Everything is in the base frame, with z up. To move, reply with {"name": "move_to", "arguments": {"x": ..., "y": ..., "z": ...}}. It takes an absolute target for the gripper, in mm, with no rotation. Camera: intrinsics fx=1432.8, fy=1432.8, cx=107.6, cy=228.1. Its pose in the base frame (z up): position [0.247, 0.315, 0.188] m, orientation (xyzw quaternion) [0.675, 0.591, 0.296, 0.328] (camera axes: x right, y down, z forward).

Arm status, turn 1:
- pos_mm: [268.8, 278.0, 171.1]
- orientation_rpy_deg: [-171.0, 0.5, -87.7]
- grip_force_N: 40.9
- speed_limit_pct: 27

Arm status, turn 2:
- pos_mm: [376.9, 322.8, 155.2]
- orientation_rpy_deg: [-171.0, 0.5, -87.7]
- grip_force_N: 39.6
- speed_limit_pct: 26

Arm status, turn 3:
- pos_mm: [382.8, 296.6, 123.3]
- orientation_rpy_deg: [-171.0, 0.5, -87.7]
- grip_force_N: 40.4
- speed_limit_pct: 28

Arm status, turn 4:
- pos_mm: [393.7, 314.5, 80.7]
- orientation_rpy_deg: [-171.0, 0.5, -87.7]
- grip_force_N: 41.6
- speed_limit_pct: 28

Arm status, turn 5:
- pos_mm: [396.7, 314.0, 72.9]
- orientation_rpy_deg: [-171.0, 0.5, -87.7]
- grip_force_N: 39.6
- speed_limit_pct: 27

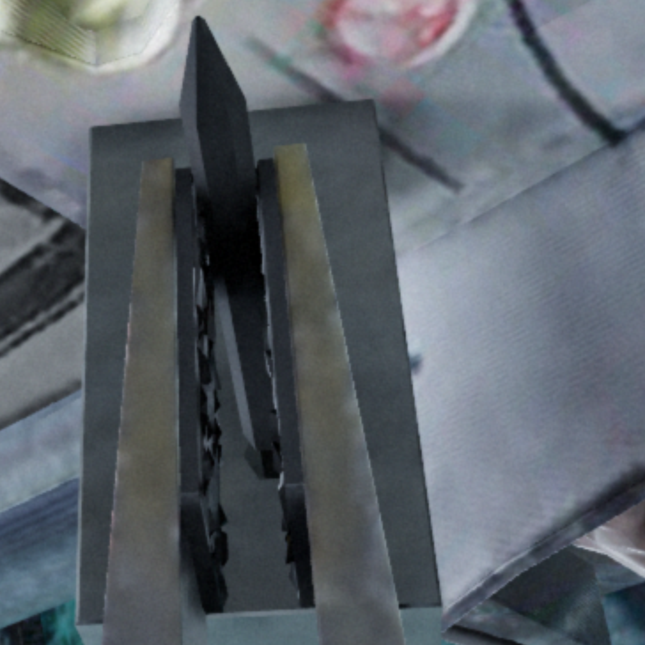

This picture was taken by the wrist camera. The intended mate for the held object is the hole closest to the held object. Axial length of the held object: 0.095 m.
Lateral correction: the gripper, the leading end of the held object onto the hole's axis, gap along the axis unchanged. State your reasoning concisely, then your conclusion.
Now at [396.7, 314.0, 72.9]
Move by [0.0, 0.7, 3.3]
x: 396.7 + 0.0 = 396.7
y: 314.0 + 0.7 = 314.7
z: 72.9 + 3.3 = 76.2
So: {"name": "move_to", "arguments": {"x": 396.7, "y": 314.7, "z": 76.2}}

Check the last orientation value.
[-171.0, 0.5, -87.7]

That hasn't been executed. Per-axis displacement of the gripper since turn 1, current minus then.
[127.9, 36.0, -98.2]
